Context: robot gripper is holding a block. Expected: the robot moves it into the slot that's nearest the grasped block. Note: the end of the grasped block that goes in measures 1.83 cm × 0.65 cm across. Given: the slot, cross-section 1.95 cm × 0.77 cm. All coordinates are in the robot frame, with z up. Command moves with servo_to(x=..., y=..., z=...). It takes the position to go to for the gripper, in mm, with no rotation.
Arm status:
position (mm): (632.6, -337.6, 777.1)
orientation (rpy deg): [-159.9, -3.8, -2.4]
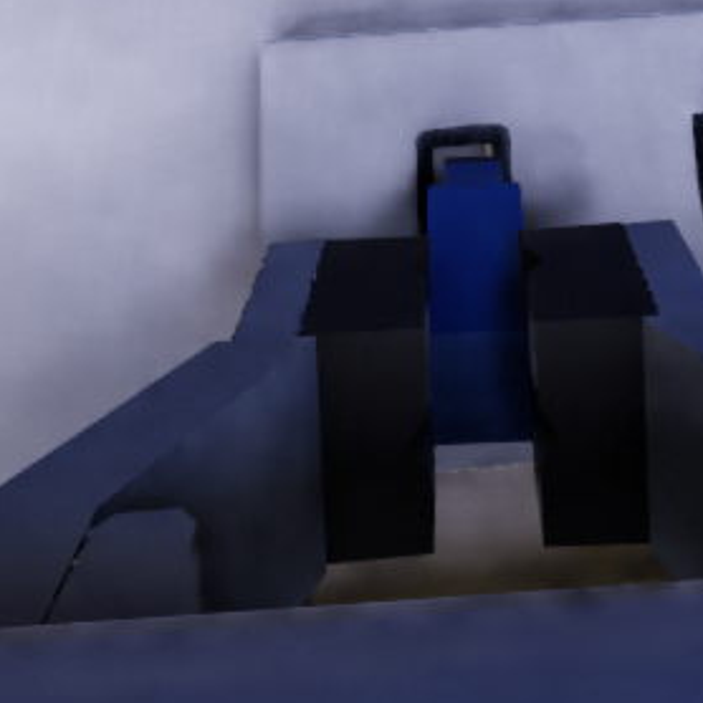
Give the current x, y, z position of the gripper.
(632.6, -337.6, 777.1)
